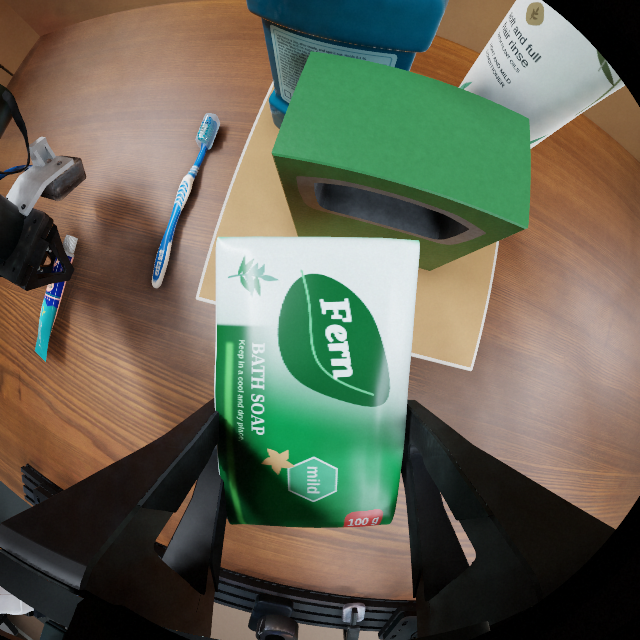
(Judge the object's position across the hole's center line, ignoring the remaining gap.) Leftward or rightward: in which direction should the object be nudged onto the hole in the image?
Rightward
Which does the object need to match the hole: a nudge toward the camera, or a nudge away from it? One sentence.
It needs a nudge away from the camera.
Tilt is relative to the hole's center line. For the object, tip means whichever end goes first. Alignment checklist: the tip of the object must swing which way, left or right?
right
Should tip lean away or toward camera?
away
